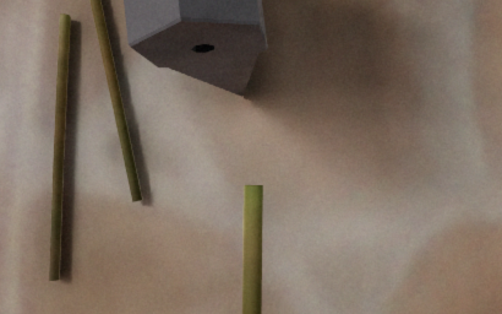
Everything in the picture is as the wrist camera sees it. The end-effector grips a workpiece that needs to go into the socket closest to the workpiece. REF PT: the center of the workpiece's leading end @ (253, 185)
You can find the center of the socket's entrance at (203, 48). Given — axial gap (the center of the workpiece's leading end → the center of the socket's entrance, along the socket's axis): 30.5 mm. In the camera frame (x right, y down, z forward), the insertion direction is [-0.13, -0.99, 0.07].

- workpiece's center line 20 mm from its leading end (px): (251, 287)
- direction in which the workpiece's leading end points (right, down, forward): [0.01, -1.00, 0.08]
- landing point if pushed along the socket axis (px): (234, 36)
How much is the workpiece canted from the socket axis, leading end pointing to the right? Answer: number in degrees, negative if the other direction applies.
+8
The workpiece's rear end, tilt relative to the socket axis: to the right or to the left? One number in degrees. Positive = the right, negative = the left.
-8
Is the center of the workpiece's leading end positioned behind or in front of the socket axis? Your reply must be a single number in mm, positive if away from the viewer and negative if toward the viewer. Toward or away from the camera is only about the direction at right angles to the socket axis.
-5
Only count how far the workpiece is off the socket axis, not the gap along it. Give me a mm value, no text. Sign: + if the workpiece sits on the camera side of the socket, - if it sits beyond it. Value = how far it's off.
5
